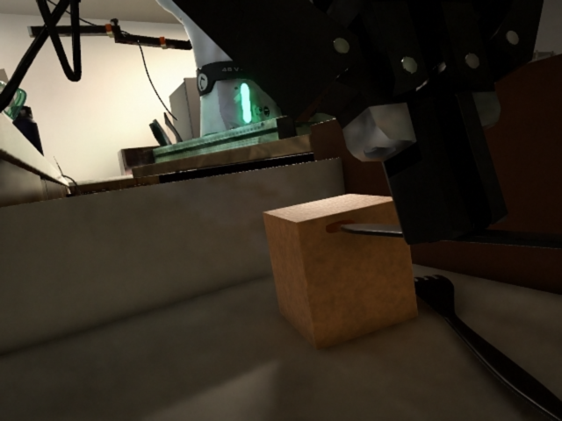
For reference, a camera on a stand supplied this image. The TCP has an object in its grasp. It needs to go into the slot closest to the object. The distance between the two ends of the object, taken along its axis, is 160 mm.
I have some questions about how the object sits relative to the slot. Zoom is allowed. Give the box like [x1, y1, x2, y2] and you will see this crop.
[300, 170, 400, 270]
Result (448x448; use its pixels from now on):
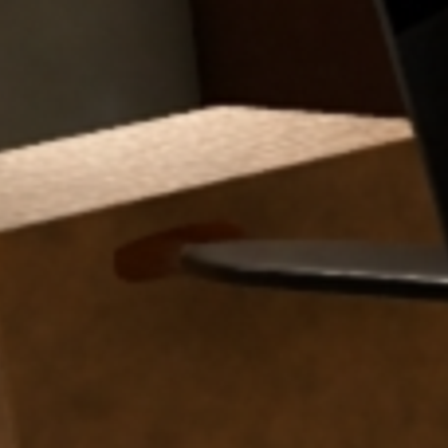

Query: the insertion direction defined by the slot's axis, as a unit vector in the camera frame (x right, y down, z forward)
[-0.32, -0.08, 0.94]

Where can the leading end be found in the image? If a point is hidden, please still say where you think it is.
x=200, y=257

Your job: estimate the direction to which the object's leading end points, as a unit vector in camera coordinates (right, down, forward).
[-0.32, 0.02, 0.95]

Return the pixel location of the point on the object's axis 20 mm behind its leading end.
x=310, y=264

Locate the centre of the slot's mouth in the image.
x=180, y=251

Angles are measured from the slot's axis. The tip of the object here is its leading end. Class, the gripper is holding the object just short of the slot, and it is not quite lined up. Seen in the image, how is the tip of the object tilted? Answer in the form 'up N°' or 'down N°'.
down 5°

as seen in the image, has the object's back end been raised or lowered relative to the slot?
it's been raised.

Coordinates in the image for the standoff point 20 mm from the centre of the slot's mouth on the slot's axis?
x=284, y=277

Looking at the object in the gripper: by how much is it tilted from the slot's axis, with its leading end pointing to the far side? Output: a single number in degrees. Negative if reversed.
1

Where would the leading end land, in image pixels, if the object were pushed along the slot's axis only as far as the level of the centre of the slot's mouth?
x=176, y=251
